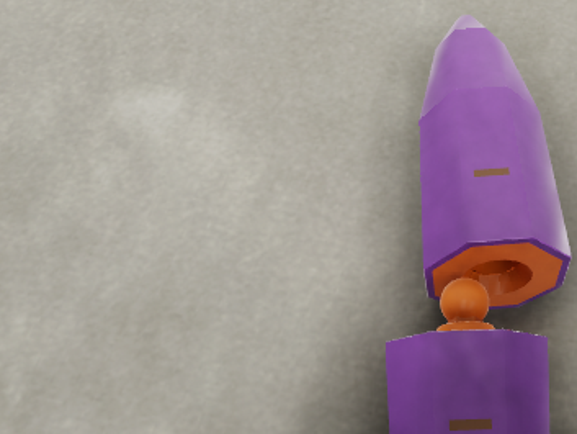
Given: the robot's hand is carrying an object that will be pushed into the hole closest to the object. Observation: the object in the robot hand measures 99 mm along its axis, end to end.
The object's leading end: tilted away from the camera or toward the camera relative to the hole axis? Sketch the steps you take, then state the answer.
If it were straight, the object would be seen about 62° from end-on
It's seen about 74° from end-on
Its back end leans 74 - 62 = 12° away from the camera, so its leading end points toward the camera
Answer: Toward

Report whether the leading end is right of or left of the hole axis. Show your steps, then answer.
Leading end at (463, 278), hole at (496, 278)
Gap along the axis ≈ 3.3 mm
Pushed straight in, it lands at (462, 265)
Its miss has a component of 32.3 px left
Scale that way ≈ 4.3 px/mm
Offset = 32.3 / 4.3 = 7.5 mm
Answer: Left

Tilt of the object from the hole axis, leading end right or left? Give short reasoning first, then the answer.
Leading end at (463, 278)
30 mm back along its center line: (468, 413)
If it were straight, that would be at (476, 408)
The difference has a component of 9.2 px left
At about 4.72 px/mm, that's 9.2 / 4.72 = 1.9 mm
Its back end leans asin(1.9 / 30) = 4° that way, so its leading end points right
Answer: Right

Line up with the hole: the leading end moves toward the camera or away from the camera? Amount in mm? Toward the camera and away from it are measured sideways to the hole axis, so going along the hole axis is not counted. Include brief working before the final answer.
Leading end at (463, 278), hole at (496, 278)
Gap along the axis ≈ 3.3 mm
Pushed straight in, it lands at (462, 265)
Its miss has a component of 16.0 px toward the camera
Scale that way ≈ 2.06 px/mm
Offset = 16.0 / 2.06 = 7.8 mm
Answer: Away, 7.8 mm
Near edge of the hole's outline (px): (495, 260)
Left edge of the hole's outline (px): (461, 282)
